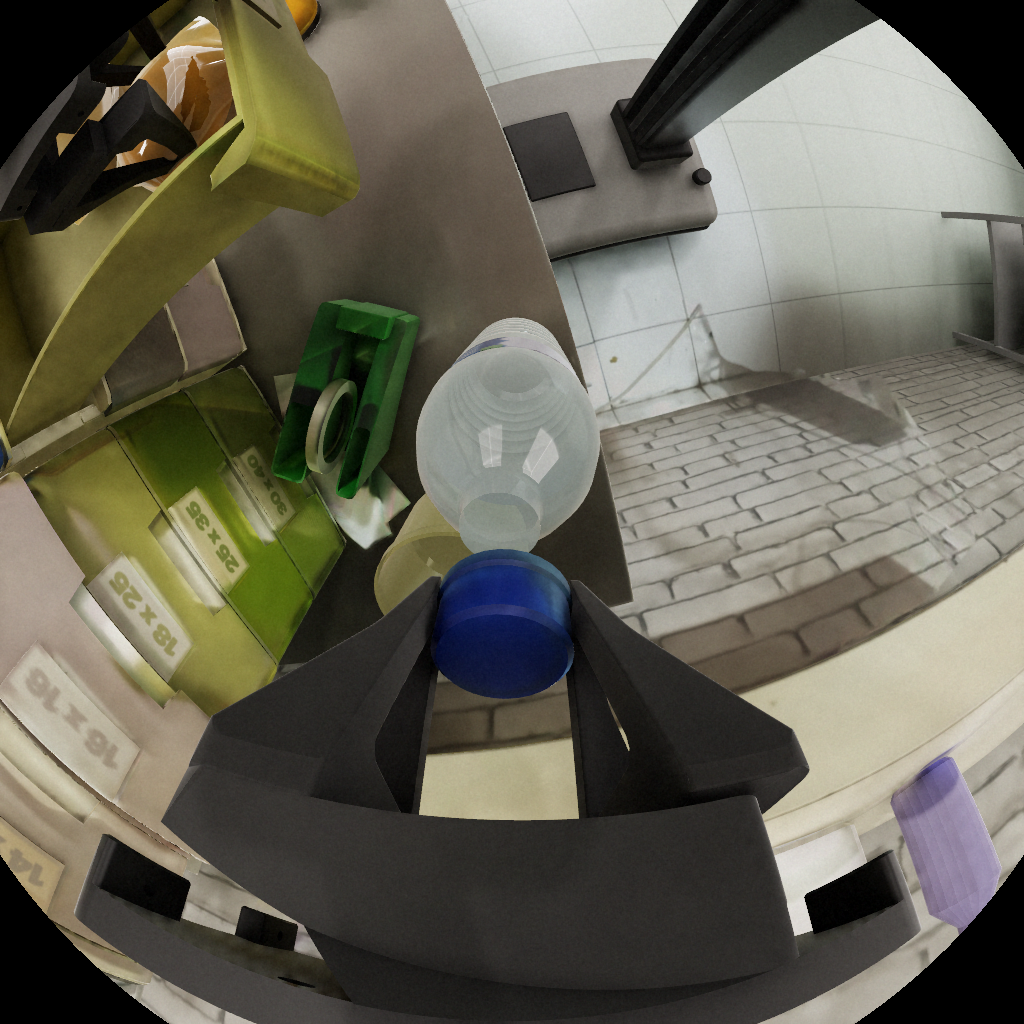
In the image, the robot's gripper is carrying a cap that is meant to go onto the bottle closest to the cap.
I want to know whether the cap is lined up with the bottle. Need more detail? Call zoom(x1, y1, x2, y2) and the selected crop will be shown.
zoom(390, 440, 650, 700)
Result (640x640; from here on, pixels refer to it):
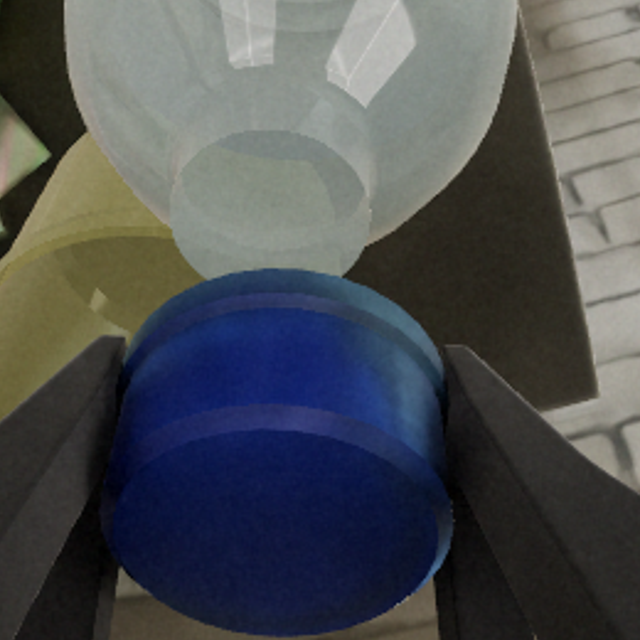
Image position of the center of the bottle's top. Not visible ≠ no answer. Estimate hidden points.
(269, 219)
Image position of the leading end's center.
(282, 402)
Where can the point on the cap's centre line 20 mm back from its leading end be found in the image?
(274, 545)
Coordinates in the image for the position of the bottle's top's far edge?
(263, 300)
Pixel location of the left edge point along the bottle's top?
(167, 211)
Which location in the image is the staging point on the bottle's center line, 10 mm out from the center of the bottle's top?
(265, 263)
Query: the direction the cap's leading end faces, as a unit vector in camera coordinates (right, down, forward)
[0.02, -0.50, 0.87]
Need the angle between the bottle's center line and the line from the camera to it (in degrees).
33°
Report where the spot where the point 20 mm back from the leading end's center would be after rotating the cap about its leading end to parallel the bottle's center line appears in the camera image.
(274, 545)
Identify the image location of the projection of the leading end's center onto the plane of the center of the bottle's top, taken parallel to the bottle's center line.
(292, 247)
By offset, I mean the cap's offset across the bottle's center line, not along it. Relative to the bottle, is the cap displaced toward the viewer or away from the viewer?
Away from the viewer
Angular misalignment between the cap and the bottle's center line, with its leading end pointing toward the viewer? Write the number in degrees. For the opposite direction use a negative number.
0
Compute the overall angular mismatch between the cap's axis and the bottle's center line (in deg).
0°
